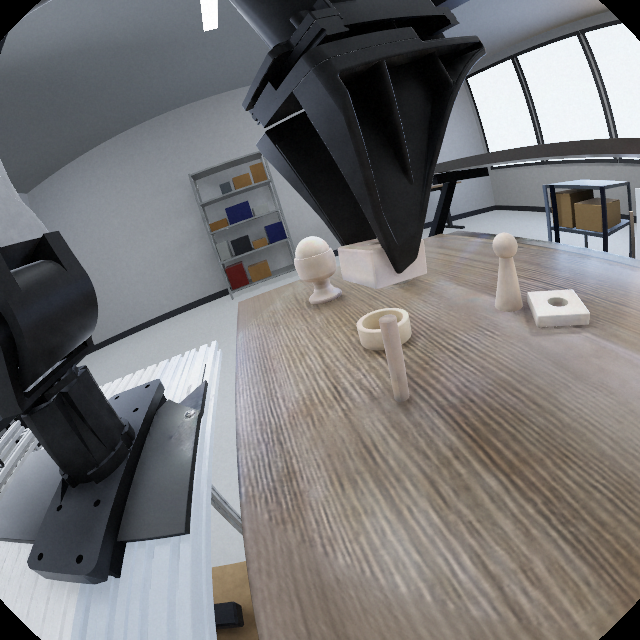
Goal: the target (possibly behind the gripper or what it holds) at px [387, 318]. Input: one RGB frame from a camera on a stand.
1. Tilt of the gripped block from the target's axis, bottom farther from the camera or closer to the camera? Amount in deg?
closer, 3°

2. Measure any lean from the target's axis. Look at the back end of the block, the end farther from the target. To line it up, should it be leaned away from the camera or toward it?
Toward it

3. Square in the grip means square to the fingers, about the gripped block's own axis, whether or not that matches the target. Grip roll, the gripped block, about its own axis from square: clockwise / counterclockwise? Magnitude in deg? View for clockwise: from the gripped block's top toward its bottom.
0°

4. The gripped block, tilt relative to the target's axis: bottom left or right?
left

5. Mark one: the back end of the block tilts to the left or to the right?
right

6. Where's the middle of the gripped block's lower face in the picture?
(383, 276)

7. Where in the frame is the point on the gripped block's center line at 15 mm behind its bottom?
(378, 244)

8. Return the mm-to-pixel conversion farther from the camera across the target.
0.9

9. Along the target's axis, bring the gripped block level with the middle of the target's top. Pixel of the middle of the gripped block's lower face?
(392, 316)

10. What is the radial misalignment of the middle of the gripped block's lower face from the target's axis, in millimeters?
2 mm
